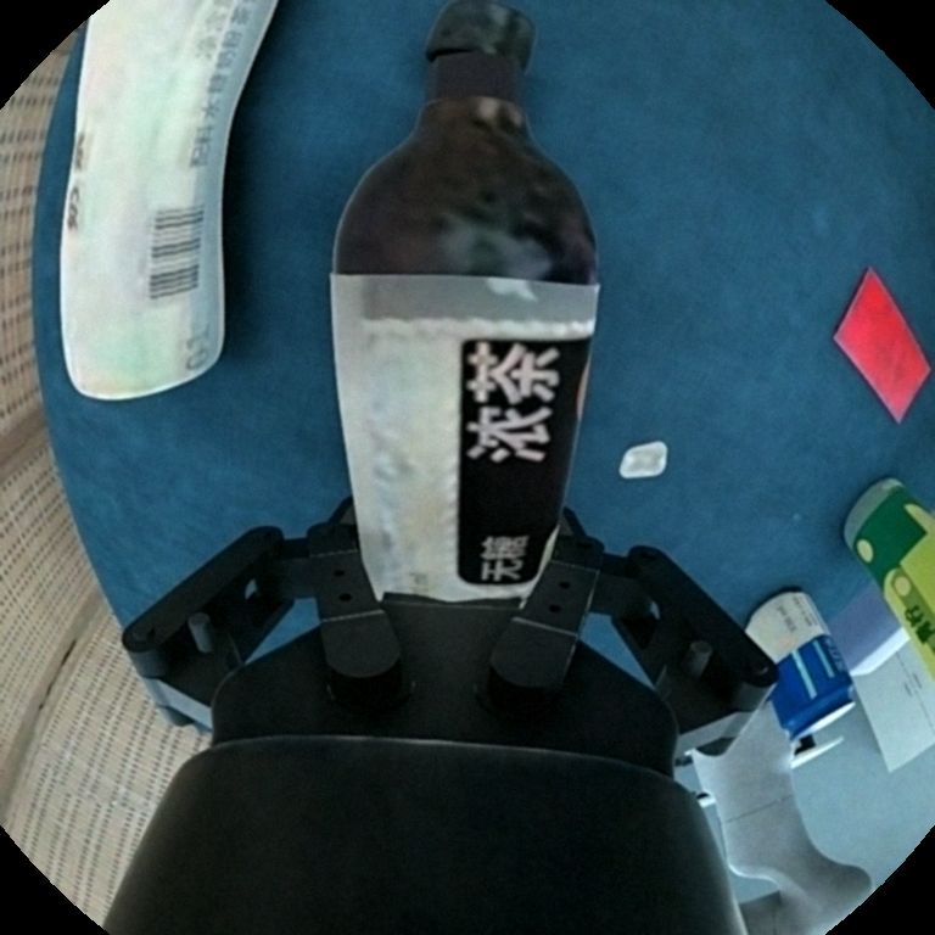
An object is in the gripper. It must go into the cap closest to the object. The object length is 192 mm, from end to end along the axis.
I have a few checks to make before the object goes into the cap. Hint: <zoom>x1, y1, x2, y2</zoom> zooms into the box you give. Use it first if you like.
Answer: <zoom>200, 0, 710, 510</zoom>
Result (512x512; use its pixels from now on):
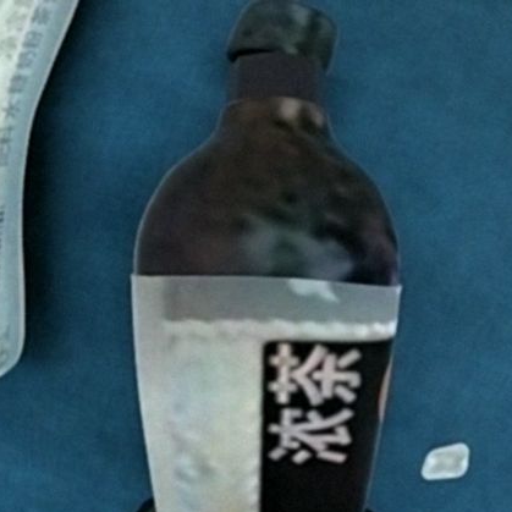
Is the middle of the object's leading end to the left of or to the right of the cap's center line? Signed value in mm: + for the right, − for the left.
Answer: 1
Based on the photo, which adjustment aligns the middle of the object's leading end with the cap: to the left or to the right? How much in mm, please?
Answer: 1 mm left
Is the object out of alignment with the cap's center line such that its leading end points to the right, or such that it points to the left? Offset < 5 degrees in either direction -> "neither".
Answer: left
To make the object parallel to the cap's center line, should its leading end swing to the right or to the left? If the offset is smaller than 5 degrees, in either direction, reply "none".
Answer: right
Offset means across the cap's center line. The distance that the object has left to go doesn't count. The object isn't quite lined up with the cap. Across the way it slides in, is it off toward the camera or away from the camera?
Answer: toward
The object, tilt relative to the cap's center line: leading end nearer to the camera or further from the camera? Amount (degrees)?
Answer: 4 degrees further
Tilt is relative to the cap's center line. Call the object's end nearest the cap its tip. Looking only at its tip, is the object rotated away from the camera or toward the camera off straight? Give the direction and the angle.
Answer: Away from the camera, 4°
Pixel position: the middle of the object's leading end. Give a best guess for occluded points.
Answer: (277, 69)
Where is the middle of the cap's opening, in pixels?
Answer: (274, 66)
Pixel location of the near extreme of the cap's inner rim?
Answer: (279, 51)
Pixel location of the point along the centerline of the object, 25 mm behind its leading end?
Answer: (272, 158)
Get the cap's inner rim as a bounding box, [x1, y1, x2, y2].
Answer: [230, 48, 318, 83]
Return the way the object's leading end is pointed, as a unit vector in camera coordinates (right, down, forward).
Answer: [0.04, -0.84, -0.53]
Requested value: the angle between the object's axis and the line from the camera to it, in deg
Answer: 66
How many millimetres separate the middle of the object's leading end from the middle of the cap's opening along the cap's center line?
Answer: 6 mm
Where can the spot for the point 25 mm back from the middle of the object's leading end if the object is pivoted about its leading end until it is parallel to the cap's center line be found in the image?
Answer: (248, 155)
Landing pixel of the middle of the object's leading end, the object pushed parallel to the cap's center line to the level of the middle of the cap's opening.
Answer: (284, 50)
